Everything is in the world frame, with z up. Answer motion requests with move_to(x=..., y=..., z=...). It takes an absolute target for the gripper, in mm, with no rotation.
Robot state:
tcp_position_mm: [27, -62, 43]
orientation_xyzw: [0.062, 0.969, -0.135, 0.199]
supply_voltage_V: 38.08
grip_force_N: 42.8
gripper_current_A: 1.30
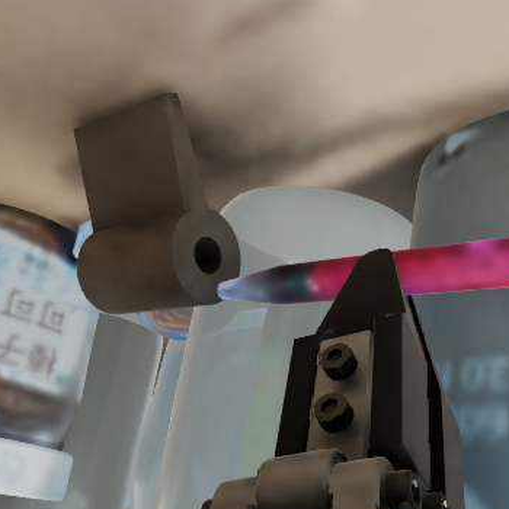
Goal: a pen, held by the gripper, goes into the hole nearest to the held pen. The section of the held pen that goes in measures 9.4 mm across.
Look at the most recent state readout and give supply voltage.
38.08 V
